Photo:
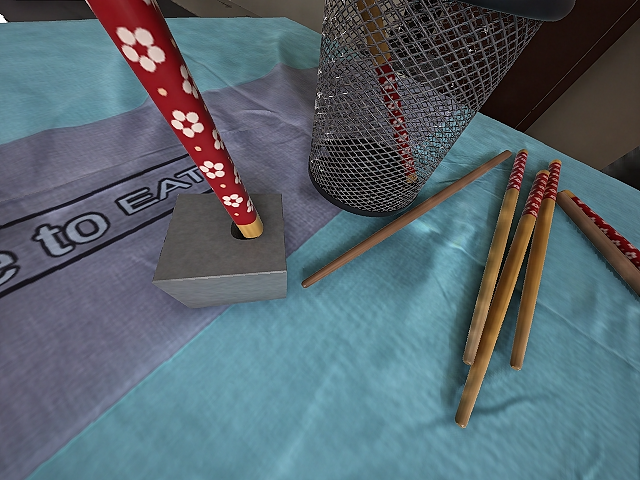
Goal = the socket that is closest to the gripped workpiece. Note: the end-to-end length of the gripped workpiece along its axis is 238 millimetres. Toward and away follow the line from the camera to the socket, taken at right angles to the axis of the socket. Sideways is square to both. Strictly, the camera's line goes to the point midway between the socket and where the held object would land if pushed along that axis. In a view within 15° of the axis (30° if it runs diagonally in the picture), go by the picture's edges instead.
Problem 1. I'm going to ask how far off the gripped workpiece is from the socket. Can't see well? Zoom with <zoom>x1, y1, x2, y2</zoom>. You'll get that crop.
<zoom>200, 170, 300, 270</zoom>
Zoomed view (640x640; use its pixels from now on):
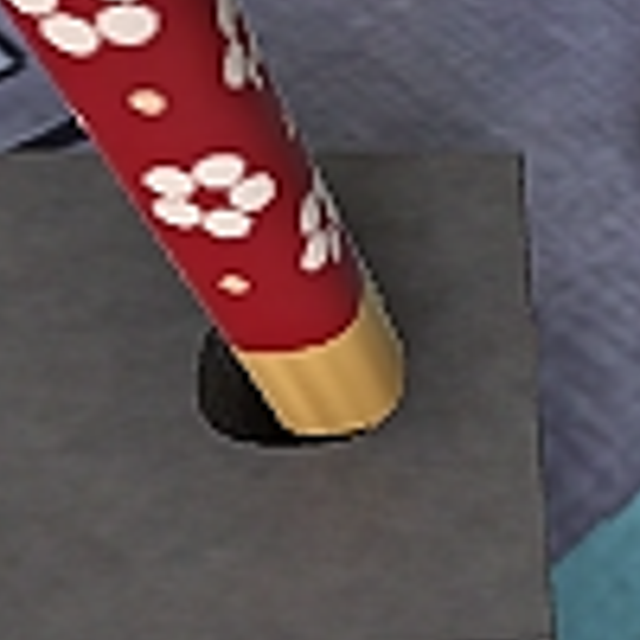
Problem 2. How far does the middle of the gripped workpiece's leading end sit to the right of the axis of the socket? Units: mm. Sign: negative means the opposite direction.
+2.3
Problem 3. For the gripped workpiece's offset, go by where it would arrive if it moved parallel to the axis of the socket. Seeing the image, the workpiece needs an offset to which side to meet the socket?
The left
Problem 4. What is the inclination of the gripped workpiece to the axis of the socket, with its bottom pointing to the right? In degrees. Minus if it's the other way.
+11
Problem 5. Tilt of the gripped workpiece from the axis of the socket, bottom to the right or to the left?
right
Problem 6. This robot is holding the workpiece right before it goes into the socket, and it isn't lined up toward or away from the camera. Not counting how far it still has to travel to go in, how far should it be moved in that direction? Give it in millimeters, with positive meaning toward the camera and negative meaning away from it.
-3.5 mm
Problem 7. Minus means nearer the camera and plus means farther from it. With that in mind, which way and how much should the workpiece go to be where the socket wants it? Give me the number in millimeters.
+3.5 mm
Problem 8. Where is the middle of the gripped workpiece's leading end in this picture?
[346, 390]
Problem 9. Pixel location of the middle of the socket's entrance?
[299, 366]
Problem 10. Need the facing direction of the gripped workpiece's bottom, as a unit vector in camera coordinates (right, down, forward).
[0.04, 0.52, 0.85]
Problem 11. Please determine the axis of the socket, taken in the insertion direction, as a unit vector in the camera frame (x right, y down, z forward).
[-0.15, 0.54, 0.83]
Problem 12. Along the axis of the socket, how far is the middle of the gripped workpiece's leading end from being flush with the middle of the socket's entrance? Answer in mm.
1.4 mm
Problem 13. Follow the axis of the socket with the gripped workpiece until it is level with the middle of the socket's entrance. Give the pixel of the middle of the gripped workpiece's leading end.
[349, 403]
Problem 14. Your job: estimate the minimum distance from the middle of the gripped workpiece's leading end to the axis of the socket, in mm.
4.2 mm
